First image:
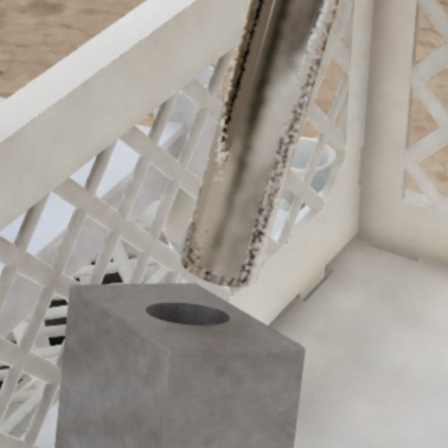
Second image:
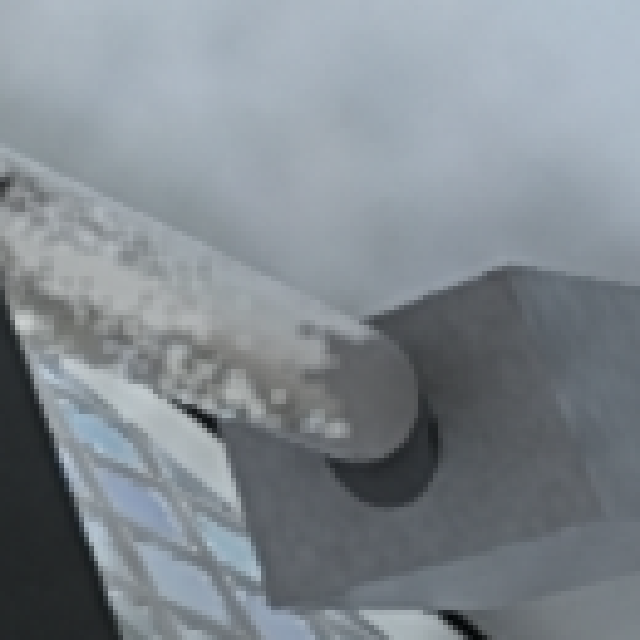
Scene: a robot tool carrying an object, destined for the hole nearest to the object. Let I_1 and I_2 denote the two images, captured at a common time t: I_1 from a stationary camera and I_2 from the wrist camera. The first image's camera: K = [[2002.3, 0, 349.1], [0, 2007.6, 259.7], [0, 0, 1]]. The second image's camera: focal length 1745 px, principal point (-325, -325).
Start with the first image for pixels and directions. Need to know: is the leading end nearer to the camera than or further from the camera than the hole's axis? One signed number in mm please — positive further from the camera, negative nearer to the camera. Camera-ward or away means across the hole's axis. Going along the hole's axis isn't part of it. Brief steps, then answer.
The first image: leading end at (219, 268), hole at (187, 313)
The second image: leading end at (352, 391), hole at (377, 434)
Let g be the gap along the axis, d the offset away from the first image's camera, and s the offset to the right in the first image
s ≈ 5.2 mm
In the first image it looks 9.4 mm out along the axis: 0.97 g + 0.25 d = 9.4
In the second image it looks 2.5 mm out along the axis: 0.55 g + 0.82 d - 0.13 s = 2.5
Solving: g = 10.5 mm, d = -3.2 mm
Answer: -3.2
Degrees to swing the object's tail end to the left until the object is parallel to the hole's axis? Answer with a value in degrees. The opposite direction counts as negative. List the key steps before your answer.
Leading end at (219, 268)
30 mm back along its center line: (258, 128)
If it were straight, that would be at (236, 116)
The difference has a component of 23.6 px to the right
At about 5.25 px/mm, that's 23.6 / 5.25 = 4.5 mm
Its tail end leans asin(4.5 / 30) = 9° that way, so its leading end points to the left
Answer: 9
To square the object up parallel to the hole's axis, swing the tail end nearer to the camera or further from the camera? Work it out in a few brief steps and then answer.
If it were straight, the object would be seen about 77° from end-on
It's seen about 66° from end-on
Its tail end leans 77 - 66 = 11° nearer to the camera, so its leading end points further from the camera
Answer: Further
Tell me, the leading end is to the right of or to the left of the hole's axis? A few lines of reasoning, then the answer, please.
Leading end at (219, 268), hole at (187, 313)
Gap along the axis ≈ 10.6 mm
Pushed straight in, it lands at (213, 320)
Its miss has a component of 26.4 px to the right
Scale that way ≈ 5.09 px/mm
Offset = 26.4 / 5.09 = 5.2 mm
Answer: Right
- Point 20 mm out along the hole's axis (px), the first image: (198, 215)
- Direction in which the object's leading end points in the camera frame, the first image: [-0.27, 0.88, 0.38]
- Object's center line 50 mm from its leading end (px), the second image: (154, 306)
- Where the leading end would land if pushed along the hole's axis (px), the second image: (404, 396)
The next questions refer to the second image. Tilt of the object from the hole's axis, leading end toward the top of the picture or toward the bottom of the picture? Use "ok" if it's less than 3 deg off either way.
Down
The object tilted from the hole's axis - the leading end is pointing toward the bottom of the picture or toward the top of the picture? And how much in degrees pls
Down, 7 deg
